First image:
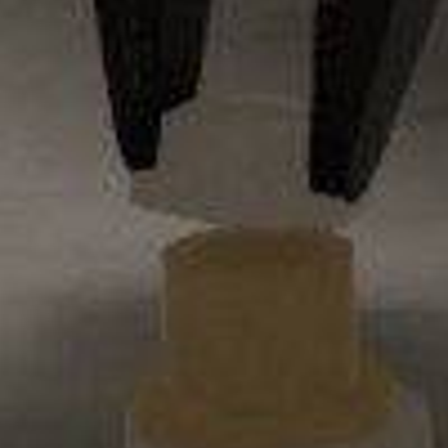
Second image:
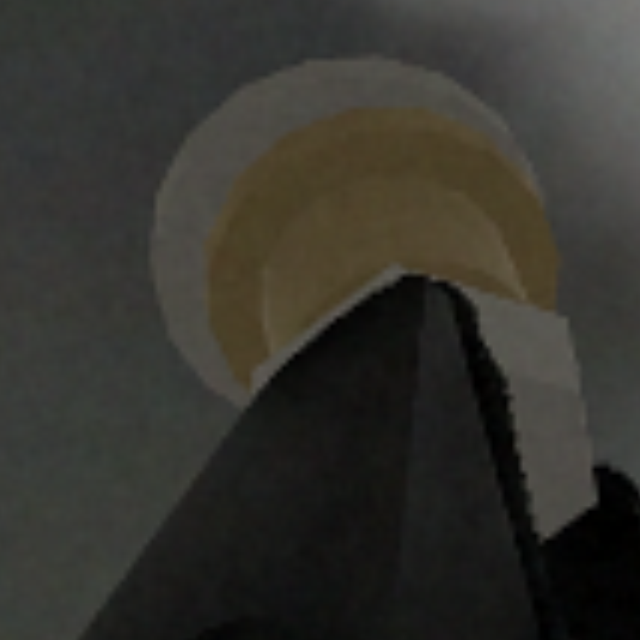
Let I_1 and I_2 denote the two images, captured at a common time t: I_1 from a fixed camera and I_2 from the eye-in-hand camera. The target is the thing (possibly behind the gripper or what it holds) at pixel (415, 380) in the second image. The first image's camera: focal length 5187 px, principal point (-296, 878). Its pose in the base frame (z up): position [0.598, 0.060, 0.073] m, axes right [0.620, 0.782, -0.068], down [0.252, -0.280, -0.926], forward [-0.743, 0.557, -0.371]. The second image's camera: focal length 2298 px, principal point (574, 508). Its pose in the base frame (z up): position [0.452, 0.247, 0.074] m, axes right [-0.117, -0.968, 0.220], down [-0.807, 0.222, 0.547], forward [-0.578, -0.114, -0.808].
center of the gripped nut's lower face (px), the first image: (250, 207)
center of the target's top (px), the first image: (257, 249)
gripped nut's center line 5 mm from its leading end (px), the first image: (258, 111)
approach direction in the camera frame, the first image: [0.07, 0.93, 0.37]
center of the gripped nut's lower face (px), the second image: (427, 419)
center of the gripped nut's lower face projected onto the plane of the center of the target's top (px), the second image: (417, 389)
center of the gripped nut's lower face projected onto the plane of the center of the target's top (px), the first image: (251, 248)

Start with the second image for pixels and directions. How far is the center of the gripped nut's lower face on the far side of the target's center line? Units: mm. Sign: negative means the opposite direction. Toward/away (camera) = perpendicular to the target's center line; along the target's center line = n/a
0.4

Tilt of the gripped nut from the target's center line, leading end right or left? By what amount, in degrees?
8 degrees right

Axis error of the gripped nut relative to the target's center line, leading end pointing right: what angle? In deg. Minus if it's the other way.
8

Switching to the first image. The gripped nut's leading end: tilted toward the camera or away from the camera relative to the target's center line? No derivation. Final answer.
toward

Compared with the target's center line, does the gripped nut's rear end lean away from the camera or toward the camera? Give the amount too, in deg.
6 degrees away
